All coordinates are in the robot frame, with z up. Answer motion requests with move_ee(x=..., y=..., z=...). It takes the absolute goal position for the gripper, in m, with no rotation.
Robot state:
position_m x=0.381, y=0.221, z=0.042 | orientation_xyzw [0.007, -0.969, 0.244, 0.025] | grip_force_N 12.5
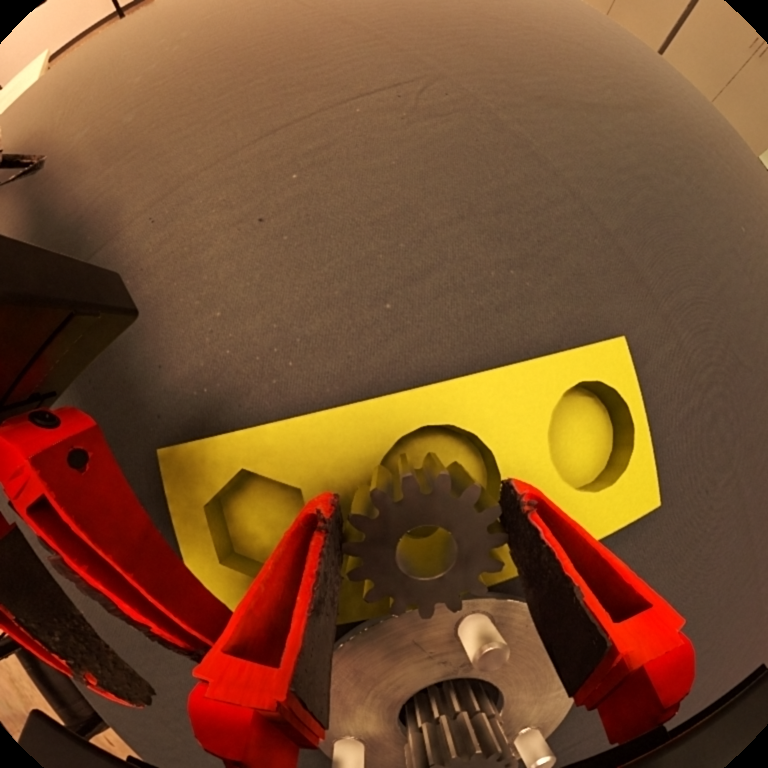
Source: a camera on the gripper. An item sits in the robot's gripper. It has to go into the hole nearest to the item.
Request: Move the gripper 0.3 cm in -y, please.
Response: move_ee(x=0.381, y=0.218, z=0.042)
